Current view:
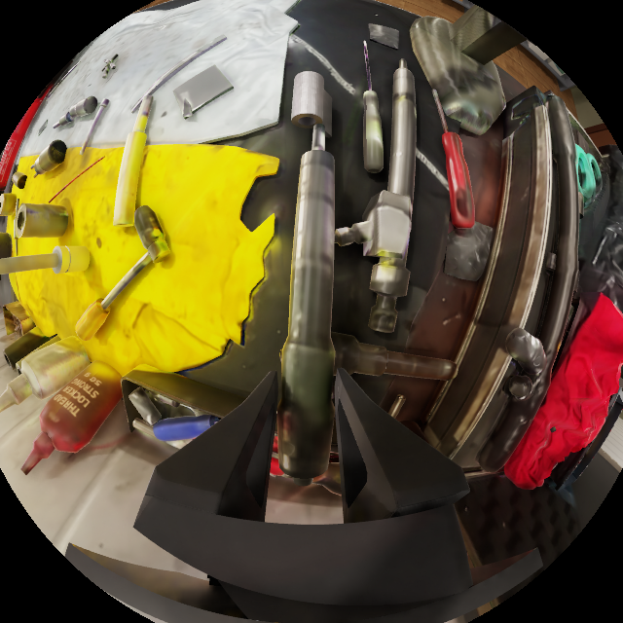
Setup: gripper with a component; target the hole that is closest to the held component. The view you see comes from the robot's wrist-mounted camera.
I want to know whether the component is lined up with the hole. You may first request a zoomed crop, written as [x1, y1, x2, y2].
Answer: [280, 100, 380, 200]
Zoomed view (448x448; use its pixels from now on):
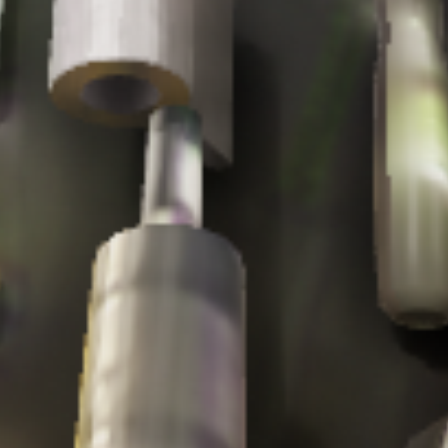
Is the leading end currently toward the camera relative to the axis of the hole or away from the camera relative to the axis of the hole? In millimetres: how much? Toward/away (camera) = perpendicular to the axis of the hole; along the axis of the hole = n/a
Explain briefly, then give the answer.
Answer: Leading end at [176, 119], hole at [119, 94]
Gap along the axis ≈ 1.6 mm
Pushed straight in, it lands at [176, 110]
Its miss has a component of 13.9 px away from the camera
Scale that way ≈ 3.45 px/mm
Offset = 13.9 / 3.45 = 4.0 mm
Answer: away, 4.0 mm
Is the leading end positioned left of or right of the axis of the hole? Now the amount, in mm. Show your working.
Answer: Leading end at [176, 119], hole at [119, 94]
Gap along the axis ≈ 1.6 mm
Pushed straight in, it lands at [176, 110]
Its miss has a component of 57.0 px right
Scale that way ≈ 7.33 px/mm
Offset = 57.0 / 7.33 = 7.8 mm
Answer: right, 7.8 mm
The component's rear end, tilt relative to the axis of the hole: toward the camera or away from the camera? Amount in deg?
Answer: toward, 15°
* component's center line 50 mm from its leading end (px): [163, 405]
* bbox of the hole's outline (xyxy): [80, 75, 159, 112]
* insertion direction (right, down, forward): [0.03, -0.97, -0.23]
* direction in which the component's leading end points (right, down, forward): [0.04, -1.00, 0.02]
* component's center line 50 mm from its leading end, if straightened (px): [165, 442]
